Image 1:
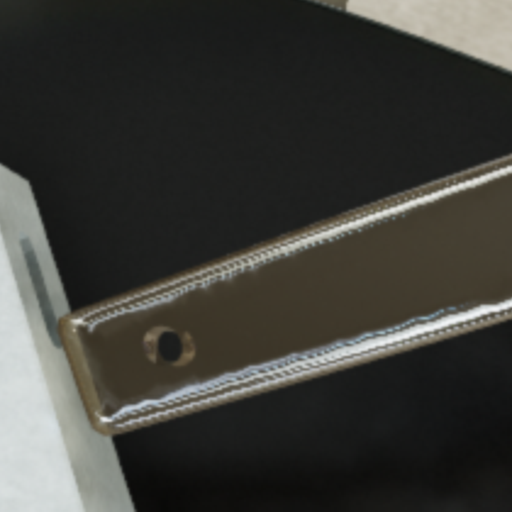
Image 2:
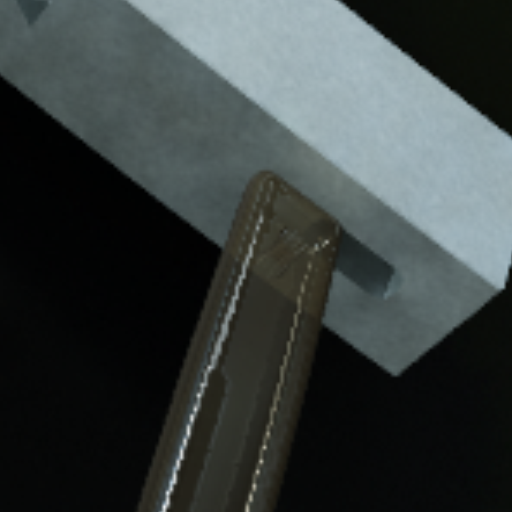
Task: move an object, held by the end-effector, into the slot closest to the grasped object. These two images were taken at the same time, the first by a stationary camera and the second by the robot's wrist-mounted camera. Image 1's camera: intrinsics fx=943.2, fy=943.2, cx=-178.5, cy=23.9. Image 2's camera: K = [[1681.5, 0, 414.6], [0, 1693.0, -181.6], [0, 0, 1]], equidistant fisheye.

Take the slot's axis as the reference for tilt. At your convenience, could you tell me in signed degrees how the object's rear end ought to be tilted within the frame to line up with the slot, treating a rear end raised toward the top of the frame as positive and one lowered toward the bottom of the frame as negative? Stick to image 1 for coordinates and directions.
-4°
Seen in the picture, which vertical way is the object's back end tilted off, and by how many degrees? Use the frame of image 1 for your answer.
Up, 4°
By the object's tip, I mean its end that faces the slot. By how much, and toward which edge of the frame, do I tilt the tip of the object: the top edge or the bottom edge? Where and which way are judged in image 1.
4° toward the top edge
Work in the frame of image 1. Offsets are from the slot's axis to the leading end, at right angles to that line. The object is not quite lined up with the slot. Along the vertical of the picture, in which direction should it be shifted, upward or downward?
Upward
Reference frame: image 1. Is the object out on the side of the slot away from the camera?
No
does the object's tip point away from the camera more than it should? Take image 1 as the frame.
yes
